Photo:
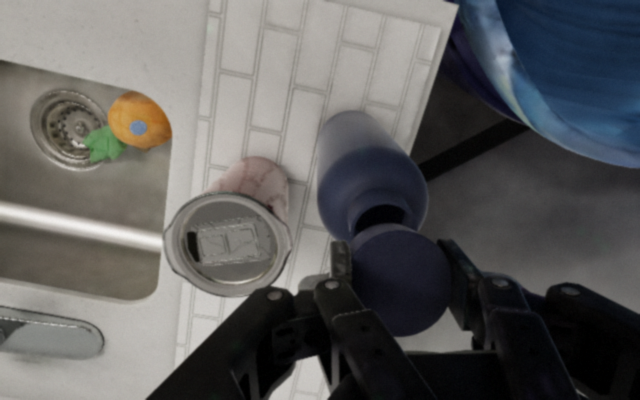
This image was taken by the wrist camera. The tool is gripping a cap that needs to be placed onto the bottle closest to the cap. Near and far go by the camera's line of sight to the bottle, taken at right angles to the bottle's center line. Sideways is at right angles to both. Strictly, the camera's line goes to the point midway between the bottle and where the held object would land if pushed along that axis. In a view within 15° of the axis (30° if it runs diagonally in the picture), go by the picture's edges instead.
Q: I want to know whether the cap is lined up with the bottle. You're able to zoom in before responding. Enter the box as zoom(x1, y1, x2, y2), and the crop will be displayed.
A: zoom(280, 150, 490, 360)
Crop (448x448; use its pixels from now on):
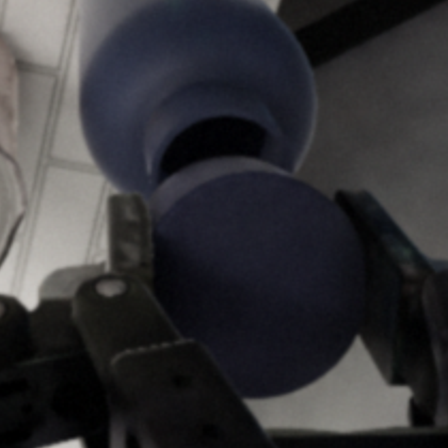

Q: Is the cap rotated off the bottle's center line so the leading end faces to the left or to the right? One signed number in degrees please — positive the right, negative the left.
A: -6

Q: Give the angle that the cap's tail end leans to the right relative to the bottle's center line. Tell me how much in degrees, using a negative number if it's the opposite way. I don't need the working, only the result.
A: 6

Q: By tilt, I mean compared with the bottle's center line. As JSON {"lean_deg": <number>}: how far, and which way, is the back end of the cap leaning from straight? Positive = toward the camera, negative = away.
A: {"lean_deg": 17}

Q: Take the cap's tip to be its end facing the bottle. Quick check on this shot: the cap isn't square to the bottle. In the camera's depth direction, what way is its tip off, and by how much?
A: Away from the camera, 17°
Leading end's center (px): (229, 253)
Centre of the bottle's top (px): (221, 175)
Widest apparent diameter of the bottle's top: 146 px
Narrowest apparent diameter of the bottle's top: 128 px
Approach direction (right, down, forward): [-0.01, -0.36, 0.93]
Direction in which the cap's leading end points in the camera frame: [0.00, -0.05, 1.00]
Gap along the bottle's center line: 34.2 mm
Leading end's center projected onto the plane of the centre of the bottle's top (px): (206, 182)
